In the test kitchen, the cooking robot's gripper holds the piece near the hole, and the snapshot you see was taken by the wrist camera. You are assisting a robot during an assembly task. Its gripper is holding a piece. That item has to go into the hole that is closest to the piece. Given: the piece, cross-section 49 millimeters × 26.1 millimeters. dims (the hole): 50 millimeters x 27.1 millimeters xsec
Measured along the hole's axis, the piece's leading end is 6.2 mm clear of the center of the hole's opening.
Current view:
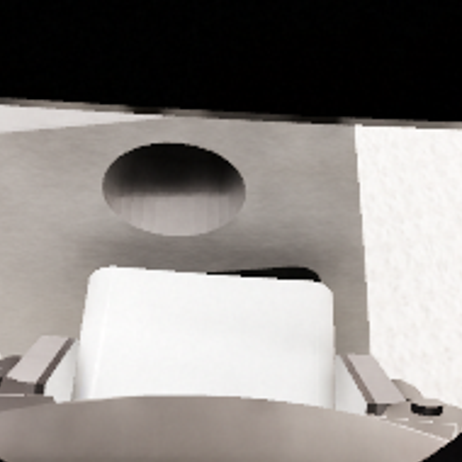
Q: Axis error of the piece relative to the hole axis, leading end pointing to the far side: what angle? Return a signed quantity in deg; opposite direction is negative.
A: -1

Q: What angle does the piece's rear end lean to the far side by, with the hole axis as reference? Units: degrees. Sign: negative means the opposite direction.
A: 1

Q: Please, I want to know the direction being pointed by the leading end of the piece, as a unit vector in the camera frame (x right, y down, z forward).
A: [0.10, -0.66, 0.75]

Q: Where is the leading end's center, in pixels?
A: [208, 308]

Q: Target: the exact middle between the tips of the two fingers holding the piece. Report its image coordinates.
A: [203, 404]

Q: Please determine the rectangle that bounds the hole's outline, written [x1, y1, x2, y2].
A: [82, 264, 327, 345]

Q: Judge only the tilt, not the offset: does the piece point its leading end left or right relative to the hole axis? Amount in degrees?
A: Right, 1°

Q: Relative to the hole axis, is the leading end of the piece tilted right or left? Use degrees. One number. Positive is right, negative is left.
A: 1

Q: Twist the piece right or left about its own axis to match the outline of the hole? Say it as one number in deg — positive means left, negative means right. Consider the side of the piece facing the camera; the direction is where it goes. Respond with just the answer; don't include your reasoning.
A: 13

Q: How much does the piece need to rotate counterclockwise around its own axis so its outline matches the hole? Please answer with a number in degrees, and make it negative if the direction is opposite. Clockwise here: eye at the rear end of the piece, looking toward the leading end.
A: 13

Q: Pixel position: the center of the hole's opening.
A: [208, 308]

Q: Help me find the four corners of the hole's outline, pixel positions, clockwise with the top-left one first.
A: [82, 279], [318, 264], [327, 333], [112, 345]

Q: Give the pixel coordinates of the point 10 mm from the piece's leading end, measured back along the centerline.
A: [206, 349]

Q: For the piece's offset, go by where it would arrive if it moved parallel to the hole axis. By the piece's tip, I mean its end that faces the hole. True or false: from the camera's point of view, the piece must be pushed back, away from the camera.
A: True

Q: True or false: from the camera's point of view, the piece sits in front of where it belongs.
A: True

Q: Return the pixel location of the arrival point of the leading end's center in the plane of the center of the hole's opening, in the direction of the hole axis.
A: [209, 284]

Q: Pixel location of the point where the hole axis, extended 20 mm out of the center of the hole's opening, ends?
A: [204, 388]

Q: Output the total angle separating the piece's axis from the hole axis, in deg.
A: 1°
